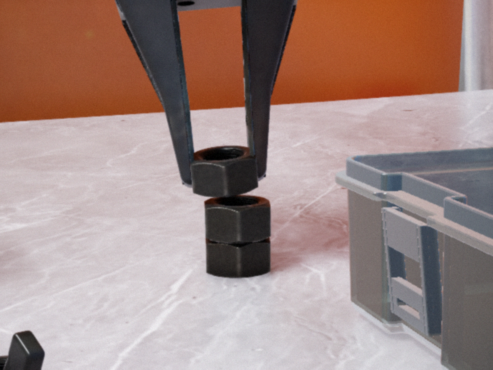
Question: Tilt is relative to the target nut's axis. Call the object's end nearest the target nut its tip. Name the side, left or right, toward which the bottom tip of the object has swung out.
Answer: right
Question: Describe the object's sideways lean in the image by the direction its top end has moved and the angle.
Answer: Left, 4°
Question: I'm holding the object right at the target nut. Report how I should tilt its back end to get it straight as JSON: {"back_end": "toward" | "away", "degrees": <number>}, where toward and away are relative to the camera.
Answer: {"back_end": "away", "degrees": 6}
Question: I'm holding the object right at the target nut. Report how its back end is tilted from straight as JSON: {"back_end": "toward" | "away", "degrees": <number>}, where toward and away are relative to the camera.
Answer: {"back_end": "toward", "degrees": 6}
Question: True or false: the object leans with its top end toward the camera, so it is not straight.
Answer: True
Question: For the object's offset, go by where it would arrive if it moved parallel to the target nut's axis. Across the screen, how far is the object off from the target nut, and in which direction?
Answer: 4.2 mm to the left
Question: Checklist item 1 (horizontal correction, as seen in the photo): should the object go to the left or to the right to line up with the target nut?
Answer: Right
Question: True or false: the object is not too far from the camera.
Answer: False
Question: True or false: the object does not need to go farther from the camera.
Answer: True
